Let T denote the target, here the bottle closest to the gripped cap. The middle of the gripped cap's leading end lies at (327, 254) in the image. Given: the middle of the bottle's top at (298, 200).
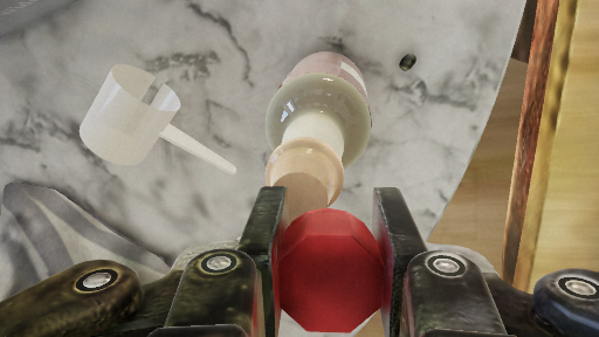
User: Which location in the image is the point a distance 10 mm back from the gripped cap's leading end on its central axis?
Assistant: (328, 274)
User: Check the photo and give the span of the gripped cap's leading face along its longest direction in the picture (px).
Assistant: 99
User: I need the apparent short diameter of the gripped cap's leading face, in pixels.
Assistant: 90
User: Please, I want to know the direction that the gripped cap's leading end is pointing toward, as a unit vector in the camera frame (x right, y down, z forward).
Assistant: [0.04, -0.27, 0.96]
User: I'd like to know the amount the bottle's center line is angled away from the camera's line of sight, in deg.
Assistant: 24
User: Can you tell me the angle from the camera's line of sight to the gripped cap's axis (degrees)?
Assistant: 26
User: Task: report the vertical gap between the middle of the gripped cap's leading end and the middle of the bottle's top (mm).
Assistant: 27.7
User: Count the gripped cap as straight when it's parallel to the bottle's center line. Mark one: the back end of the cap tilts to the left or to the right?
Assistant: right
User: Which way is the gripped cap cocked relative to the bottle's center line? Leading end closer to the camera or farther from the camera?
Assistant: Farther
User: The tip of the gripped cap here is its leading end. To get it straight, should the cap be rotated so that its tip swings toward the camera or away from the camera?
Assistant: Toward the camera
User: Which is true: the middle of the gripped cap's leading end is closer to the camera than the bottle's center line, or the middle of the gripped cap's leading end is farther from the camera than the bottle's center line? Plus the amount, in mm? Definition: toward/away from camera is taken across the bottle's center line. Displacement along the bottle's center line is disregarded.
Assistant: 0.4 mm farther
